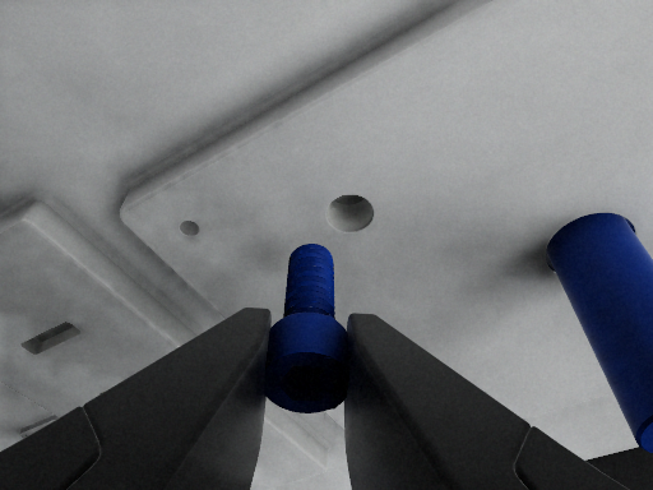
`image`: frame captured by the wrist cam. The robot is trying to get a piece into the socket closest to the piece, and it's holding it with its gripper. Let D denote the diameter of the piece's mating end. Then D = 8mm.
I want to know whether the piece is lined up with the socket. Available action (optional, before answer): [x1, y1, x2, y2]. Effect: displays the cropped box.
[170, 130, 490, 450]
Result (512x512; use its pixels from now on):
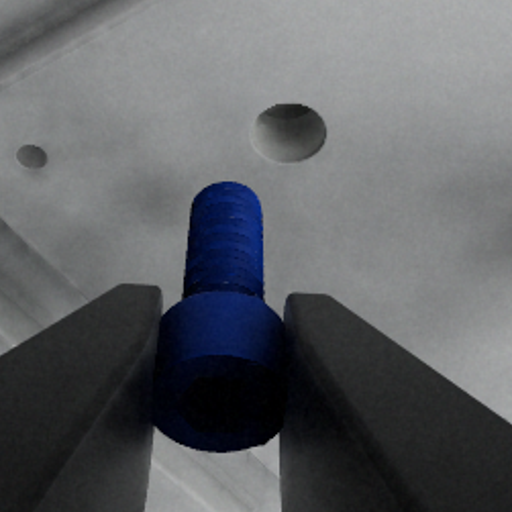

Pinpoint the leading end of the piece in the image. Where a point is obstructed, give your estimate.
(226, 210)

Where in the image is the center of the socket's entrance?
(288, 134)

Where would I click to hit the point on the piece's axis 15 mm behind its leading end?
(223, 301)

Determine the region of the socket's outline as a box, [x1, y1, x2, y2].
[252, 104, 325, 163]

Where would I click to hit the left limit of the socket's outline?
(251, 135)

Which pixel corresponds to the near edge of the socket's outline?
(289, 104)

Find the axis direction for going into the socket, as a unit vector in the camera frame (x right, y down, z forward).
[0.00, -0.64, 0.77]

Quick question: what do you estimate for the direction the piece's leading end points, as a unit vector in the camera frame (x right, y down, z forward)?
[0.00, -0.56, 0.83]

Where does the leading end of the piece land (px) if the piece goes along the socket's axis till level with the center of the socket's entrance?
(228, 148)

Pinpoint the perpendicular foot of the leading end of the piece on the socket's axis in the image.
(291, 196)

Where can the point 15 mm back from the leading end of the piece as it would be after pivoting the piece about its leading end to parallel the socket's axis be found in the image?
(222, 312)

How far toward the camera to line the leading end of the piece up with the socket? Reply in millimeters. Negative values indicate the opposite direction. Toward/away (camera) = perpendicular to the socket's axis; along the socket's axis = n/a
2

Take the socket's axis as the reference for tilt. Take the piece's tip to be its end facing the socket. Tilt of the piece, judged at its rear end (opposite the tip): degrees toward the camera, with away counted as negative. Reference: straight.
6°

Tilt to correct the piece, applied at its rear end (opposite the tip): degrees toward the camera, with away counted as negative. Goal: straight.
-6°
